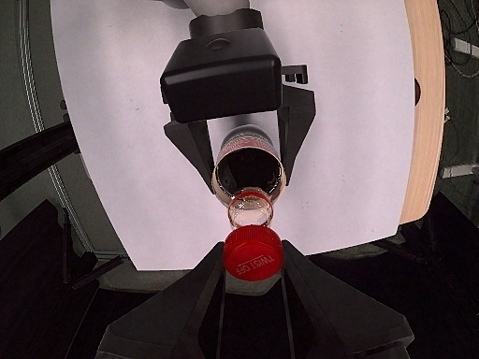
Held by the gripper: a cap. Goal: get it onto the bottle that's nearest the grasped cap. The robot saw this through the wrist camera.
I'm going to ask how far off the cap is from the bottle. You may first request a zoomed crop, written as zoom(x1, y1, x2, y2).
zoom(190, 200, 320, 330)
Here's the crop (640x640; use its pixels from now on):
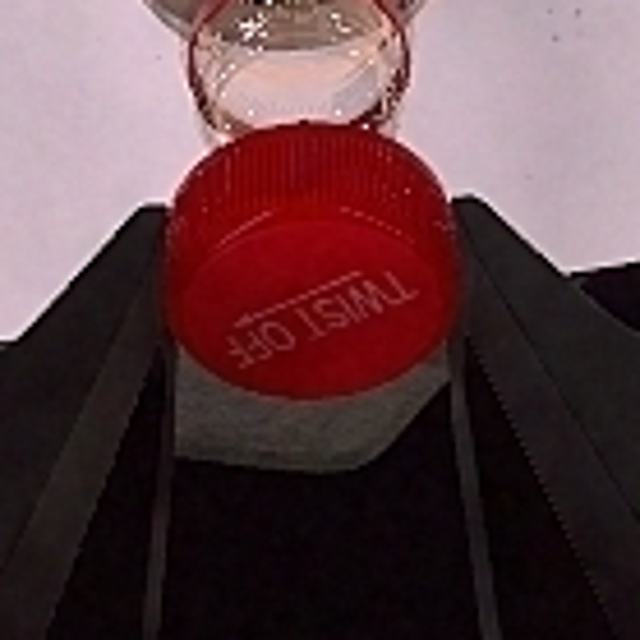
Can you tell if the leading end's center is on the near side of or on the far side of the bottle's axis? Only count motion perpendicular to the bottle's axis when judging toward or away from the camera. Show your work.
Leading end at (309, 229), bottle at (301, 123)
Gap along the axis ≈ 24.7 mm
Pushed straight on, it lands at (302, 94)
Its miss has a component of 28.4 px to the near side
Scale that way ≈ 6.46 px/mm
Offset = 28.4 / 6.46 = 4.4 mm
Answer: near side
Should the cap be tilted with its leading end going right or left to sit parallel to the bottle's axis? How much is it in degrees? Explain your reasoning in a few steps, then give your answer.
Leading end at (309, 229)
10 mm back along its center line: (312, 296)
If it were straight, that would be at (312, 296)
The difference has a component of 0.9 px left
At about 10.19 px/mm, that's 0.9 / 10.19 = 0.1 mm
Its back end leans asin(0.1 / 10) = 1° that way, so its leading end points right
Answer: left, 1°
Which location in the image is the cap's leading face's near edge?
(304, 117)
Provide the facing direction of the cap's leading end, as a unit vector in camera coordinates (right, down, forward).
[0.02, -0.43, 0.90]
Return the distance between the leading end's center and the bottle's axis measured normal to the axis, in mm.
4.4 mm
